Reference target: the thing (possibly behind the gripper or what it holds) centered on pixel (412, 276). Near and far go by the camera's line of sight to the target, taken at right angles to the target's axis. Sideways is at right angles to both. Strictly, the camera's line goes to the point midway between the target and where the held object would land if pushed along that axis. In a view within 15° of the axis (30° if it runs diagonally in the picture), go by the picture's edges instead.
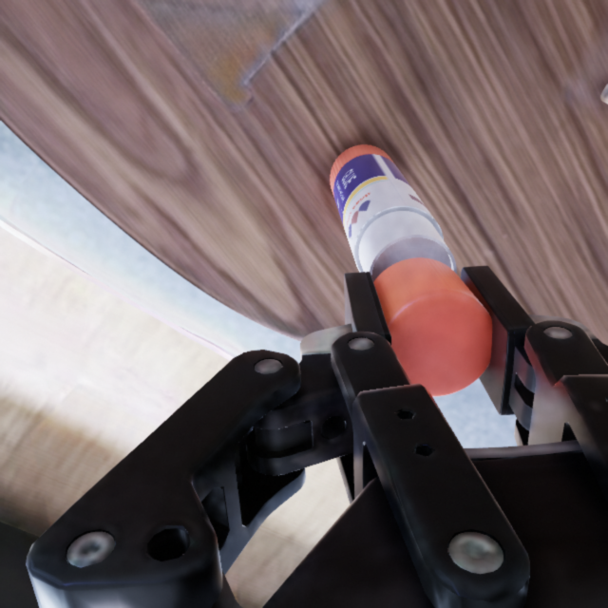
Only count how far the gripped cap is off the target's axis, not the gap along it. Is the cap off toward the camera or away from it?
away
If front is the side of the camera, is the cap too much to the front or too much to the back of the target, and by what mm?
Too much to the back, 5.2 mm.
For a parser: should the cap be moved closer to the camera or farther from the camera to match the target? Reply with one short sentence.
It should be moved closer to the camera.
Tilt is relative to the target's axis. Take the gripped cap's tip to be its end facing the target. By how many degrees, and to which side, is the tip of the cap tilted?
2° to the left
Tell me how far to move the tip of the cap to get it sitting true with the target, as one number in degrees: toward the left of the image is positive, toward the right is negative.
-2°
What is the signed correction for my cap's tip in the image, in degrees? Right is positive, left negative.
2°
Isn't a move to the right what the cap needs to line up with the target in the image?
Yes
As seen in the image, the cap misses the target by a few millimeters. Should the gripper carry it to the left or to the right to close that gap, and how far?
To the right, 2.8 mm
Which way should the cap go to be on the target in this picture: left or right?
right
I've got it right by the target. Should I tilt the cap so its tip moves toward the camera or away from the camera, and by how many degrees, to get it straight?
Tip toward the camera, 5°
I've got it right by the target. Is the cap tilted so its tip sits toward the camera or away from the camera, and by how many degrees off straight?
Tip away from the camera, 5°
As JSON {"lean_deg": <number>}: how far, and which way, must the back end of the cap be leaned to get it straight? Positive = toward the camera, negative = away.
{"lean_deg": -5}
